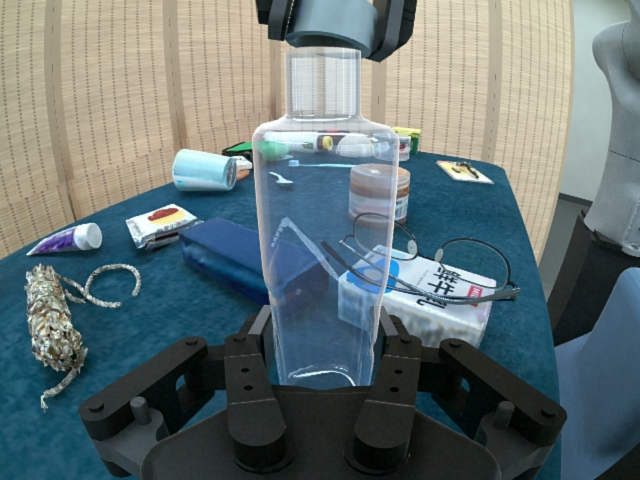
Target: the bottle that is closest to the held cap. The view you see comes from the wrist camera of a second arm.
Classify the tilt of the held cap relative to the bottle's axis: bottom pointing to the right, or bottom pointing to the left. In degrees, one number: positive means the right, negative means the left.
-11
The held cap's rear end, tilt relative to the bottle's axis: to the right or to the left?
Right
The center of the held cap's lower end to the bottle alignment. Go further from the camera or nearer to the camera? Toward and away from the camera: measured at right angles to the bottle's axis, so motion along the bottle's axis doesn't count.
Nearer
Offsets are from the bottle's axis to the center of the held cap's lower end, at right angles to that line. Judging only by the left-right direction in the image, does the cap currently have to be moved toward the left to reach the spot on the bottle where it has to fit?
Yes
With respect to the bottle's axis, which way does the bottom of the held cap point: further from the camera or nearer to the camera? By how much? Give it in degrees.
7 deg nearer
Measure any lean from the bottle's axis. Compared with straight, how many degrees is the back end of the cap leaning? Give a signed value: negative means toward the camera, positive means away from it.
+7°
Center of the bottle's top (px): [321, 52]
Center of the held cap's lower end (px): [327, 46]
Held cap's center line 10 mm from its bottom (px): [332, 24]
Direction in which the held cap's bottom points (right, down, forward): [-0.19, 0.92, 0.33]
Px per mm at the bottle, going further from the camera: 0.4
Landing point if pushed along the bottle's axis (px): [327, 57]
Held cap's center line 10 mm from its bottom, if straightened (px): [327, 22]
